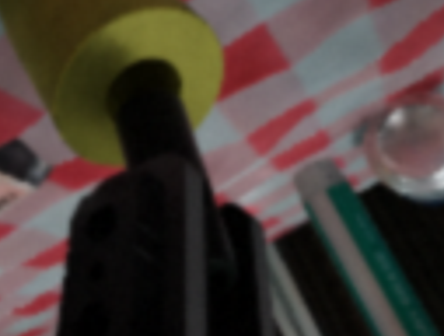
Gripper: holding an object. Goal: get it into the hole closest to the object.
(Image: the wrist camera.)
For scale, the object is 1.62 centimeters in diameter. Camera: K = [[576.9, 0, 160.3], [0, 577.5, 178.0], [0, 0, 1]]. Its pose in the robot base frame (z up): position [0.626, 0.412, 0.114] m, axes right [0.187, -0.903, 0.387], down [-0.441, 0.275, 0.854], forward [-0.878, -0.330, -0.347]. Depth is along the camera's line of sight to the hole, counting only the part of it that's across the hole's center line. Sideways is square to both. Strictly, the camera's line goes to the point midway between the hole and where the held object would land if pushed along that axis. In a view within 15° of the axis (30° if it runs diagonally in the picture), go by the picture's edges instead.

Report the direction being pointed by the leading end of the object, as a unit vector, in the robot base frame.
[-0.30, -0.23, -0.93]
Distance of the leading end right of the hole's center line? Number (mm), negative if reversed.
-1.9
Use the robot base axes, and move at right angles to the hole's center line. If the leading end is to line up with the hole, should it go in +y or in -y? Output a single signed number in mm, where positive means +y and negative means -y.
-1.7
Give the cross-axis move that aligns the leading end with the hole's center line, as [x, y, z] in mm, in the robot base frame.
[0.8, -1.7, -0.3]
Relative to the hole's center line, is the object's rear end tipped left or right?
left
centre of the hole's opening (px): (144, 95)
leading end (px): (150, 117)
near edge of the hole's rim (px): (124, 68)
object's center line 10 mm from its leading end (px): (159, 148)
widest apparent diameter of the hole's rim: 84 px
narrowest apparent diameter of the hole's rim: 62 px
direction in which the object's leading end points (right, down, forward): [-0.21, -0.72, 0.66]
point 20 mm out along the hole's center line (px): (184, 147)
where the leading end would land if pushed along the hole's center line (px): (137, 100)
